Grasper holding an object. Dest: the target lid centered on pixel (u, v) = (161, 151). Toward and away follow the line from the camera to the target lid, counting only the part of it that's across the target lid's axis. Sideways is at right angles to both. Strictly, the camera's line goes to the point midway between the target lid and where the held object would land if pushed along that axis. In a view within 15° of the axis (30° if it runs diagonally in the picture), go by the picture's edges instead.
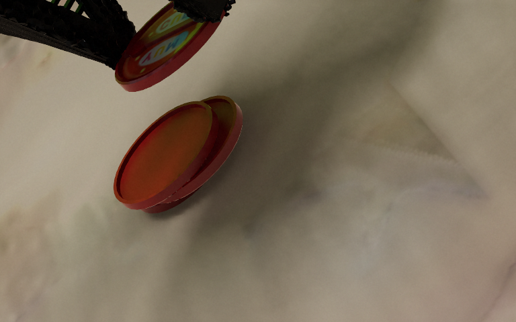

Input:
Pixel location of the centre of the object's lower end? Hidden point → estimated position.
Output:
[173, 40]
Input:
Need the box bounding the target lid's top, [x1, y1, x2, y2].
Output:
[114, 101, 212, 203]
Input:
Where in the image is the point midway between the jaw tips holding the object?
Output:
[176, 34]
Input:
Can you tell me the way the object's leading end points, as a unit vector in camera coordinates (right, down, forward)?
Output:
[0.61, 0.65, 0.45]
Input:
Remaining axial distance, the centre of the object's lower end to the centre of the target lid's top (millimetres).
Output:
32.5 mm
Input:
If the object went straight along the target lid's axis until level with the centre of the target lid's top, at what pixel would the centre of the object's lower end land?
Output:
[230, 98]
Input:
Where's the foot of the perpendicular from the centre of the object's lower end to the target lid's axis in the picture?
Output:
[103, 96]
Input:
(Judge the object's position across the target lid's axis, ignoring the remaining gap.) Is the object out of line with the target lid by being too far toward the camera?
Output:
Yes
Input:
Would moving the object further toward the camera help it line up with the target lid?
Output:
No
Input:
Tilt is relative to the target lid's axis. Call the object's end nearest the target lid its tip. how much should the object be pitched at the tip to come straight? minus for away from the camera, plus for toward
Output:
-2.9°
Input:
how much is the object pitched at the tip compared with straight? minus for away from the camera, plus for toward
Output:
+2.9°
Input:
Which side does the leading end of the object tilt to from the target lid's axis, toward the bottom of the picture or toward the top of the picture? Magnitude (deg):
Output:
1.8° down
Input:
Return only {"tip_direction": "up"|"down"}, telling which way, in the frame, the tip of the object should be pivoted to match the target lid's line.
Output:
{"tip_direction": "up"}
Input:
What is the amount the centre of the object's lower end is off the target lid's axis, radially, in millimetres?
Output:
34.2
